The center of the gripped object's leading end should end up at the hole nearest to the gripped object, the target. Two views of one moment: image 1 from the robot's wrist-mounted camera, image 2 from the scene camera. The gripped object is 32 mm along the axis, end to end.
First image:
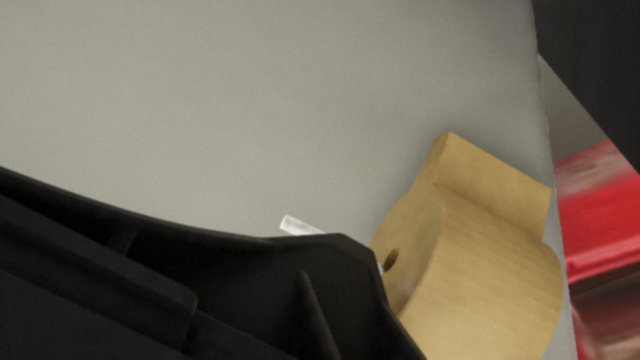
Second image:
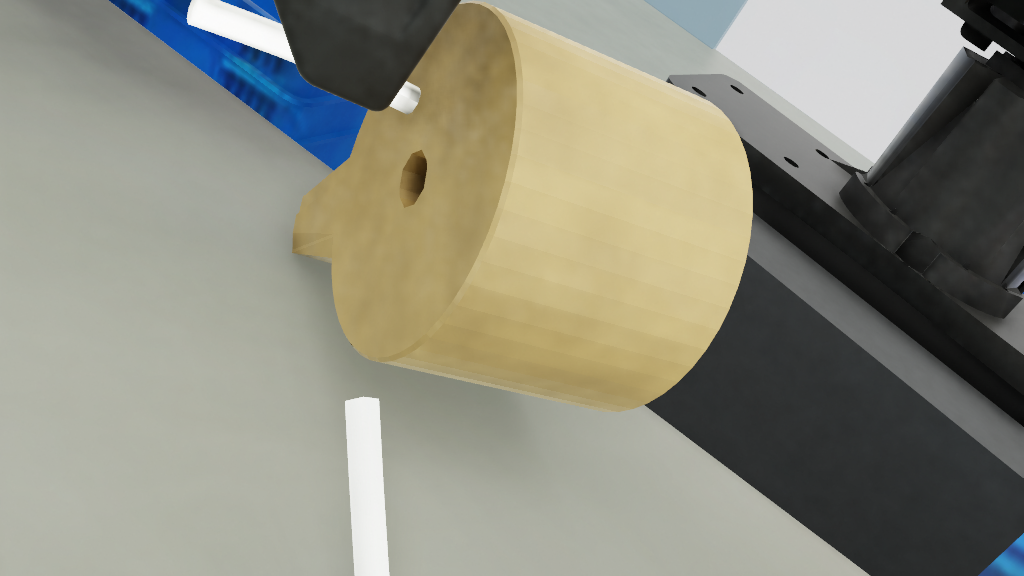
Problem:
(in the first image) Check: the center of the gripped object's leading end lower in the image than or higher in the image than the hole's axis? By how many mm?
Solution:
4 mm lower
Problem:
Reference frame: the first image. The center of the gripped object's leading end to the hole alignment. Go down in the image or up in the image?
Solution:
up
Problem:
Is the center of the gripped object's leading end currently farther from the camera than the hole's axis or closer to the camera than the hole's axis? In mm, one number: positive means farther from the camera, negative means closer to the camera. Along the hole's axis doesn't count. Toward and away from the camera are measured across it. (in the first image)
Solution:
-10
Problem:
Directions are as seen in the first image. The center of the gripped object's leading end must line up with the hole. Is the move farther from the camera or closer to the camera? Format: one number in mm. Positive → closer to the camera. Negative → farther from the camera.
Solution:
-10
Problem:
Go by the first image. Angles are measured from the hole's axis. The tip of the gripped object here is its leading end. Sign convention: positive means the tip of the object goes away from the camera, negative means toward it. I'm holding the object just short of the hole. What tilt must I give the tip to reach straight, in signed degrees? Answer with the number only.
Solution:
-3
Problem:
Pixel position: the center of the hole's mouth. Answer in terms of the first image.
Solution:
[390, 259]
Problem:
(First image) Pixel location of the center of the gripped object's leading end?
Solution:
[380, 271]
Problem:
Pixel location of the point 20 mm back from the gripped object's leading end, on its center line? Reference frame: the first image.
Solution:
[319, 240]
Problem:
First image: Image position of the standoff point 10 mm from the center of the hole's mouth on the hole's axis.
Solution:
[362, 245]
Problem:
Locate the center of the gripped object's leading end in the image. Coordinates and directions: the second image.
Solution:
[414, 101]
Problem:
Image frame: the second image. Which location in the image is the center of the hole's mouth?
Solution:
[413, 178]
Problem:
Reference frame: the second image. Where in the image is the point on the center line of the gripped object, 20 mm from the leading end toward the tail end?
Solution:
[279, 44]
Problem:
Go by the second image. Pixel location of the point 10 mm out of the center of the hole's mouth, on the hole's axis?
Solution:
[349, 158]
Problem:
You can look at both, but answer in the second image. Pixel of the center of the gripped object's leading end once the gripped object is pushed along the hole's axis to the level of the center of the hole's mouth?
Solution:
[445, 112]
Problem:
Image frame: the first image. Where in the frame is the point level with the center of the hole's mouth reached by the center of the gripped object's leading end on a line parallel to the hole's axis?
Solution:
[394, 279]
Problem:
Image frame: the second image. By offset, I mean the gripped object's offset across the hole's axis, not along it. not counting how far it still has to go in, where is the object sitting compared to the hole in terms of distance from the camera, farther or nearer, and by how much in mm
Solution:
nearer, 3 mm
